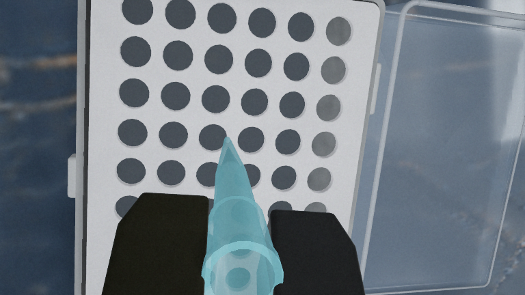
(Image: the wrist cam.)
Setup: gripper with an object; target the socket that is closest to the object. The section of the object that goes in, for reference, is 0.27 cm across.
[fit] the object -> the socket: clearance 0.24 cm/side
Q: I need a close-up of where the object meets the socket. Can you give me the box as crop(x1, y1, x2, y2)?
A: crop(160, 90, 260, 190)
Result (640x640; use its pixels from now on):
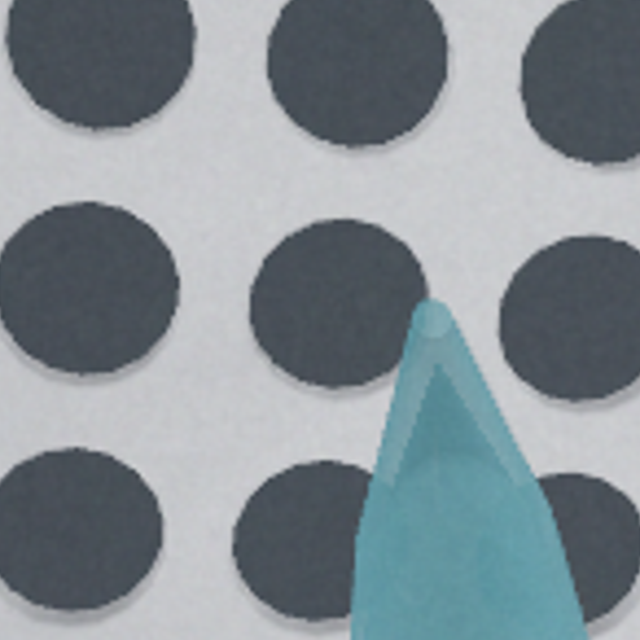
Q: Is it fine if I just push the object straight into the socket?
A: Not yet. Tilt the object's rear end 4.6° to the right, pivoting on its leading end. Move the object 3.2 mm to the left. Then push it straight in.
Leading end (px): [432, 318]
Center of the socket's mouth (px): [341, 310]
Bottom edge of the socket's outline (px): [344, 399]
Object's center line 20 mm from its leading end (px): [447, 451]
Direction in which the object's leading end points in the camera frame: [-0.10, -0.24, 0.97]
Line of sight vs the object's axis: 13.0°
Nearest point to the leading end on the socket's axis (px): [353, 342]
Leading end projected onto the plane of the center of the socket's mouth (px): [416, 286]
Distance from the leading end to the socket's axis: 3.3 mm
